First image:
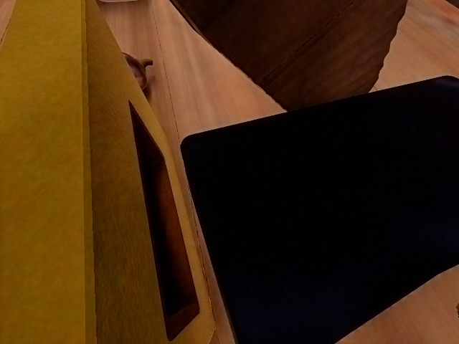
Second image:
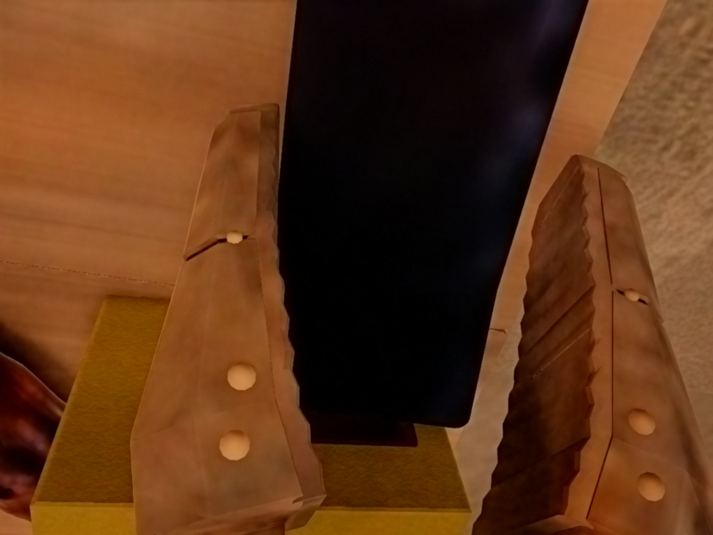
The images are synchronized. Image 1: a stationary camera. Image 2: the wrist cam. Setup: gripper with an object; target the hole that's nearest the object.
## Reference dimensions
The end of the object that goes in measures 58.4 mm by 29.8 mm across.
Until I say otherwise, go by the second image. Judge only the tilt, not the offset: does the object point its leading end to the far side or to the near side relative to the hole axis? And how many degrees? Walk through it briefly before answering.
If it were straight, the object would be seen about 49° from end-on
It's seen about 56° from end-on
Its back end leans 56 - 49 = 7° to the far side, so its leading end points to the near side
So: near side, 7°
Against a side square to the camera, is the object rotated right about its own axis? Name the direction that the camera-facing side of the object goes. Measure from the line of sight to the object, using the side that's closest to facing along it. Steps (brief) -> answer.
Across its leading end, its midline runs from x=268, y=376 to x=456, y=400
Square to the camera, that would run from x=270, y=369 to x=457, y=408
So it's rolled about 8° right
So: yes
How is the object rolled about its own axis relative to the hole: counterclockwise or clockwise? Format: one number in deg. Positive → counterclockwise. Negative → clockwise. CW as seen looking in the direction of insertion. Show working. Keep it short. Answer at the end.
Across its leading end, its midline runs from x=268, y=376 to x=456, y=400
Matched to the hole, that would run from x=267, y=384 to x=454, y=393
So it's rolled about 8° clockwise
So: -8
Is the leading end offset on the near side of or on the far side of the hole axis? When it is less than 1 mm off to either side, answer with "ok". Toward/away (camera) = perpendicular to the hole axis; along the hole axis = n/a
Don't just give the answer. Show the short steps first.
The second image: leading end at x=363, y=388, hole at x=299, y=396
The first image: leading end at x=206, y=241, hole at x=165, y=207
Let g be the gap along the axis, d the offset away from the second image's camera, and s the offset to the right in the second image
s ≈ 18.3 mm
In the second image it looks 5.4 mm out along the axis: 0.73 g + 0.68 d - 0.04 s = 5.4
In the first image it looks 7.8 mm out along the axis: 0.98 g + 0.18 d - 0.13 s = 7.8
Solving: g = 10.9 mm, d = -2.7 mm
So: near side
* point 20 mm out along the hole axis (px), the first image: x=219, y=188
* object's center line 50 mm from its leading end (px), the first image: x=347, y=192
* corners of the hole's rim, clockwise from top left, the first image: x=131, y=108, x=164, y=159, x=197, y=301, x=167, y=322
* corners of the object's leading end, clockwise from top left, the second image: x=273, y=350, x=449, y=373, x=464, y=432, x=262, y=407
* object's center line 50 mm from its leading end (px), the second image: x=394, y=232
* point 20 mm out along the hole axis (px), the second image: x=309, y=346
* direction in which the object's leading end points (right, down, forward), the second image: [-0.16, 0.90, 0.41]
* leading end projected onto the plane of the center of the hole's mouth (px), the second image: x=356, y=415
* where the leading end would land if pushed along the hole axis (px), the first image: x=168, y=255
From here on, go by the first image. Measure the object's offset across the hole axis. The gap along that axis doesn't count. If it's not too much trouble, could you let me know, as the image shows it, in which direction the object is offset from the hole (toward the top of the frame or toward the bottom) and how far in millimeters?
Toward the bottom of the frame, 14.4 mm
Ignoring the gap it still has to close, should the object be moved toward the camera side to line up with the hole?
No
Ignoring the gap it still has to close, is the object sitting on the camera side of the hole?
Yes
